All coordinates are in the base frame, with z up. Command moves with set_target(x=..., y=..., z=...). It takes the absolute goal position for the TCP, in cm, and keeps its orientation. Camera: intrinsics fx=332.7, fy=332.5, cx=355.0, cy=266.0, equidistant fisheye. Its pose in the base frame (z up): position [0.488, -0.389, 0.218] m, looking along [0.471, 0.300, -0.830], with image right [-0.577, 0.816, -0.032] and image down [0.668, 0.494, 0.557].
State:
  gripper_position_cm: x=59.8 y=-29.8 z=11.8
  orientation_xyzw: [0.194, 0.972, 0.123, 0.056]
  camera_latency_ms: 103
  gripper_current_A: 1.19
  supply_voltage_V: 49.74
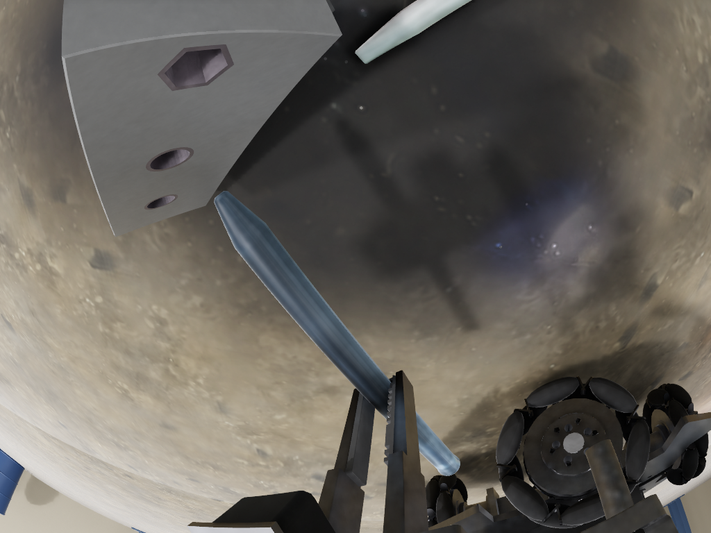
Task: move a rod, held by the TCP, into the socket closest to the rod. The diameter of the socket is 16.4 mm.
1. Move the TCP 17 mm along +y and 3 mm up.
set_target(x=59.8, y=-28.1, z=12.1)
